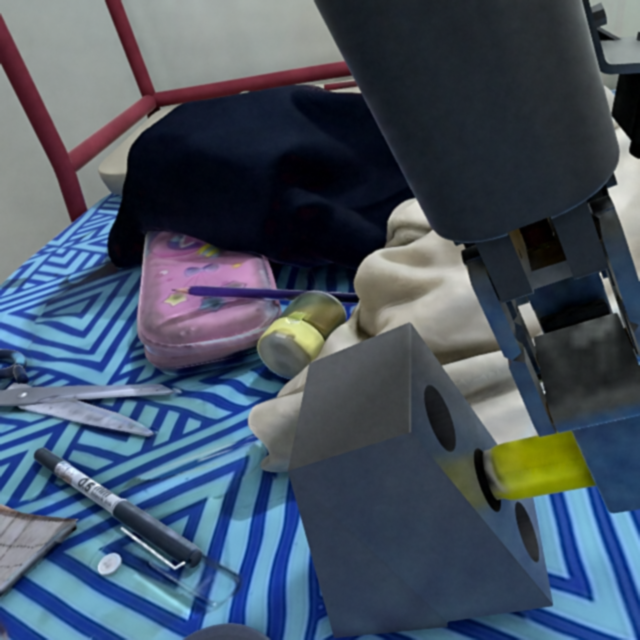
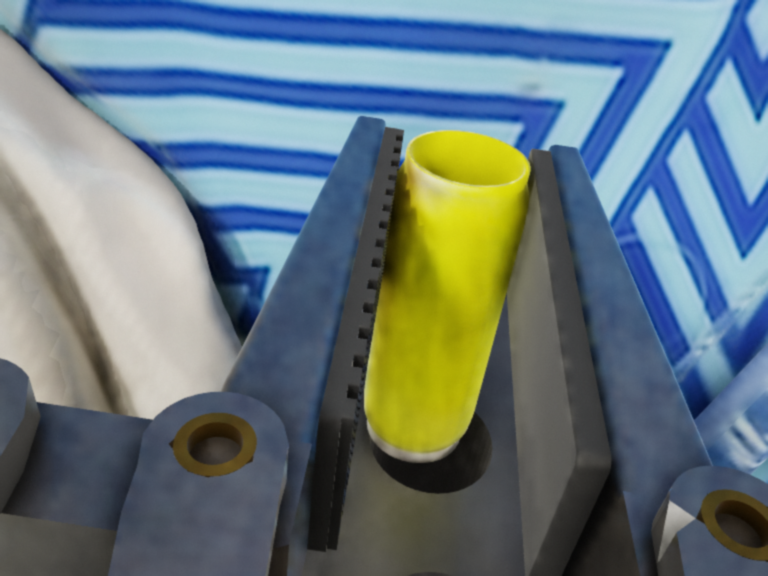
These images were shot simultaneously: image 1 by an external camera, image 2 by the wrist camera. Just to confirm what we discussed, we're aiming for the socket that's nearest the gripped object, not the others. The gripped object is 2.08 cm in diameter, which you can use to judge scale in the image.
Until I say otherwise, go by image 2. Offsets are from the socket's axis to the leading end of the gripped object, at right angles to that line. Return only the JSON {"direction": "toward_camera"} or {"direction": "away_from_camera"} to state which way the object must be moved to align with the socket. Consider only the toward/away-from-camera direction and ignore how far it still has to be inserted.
{"direction": "toward_camera"}

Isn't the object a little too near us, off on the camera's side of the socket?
No

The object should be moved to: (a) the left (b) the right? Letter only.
b

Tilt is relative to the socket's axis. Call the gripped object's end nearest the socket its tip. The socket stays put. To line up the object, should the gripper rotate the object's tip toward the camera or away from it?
Rotate the tip 4° away from the camera.

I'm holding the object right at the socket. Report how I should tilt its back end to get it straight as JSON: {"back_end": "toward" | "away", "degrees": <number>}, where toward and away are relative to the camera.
{"back_end": "toward", "degrees": 4}

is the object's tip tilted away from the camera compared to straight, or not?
no
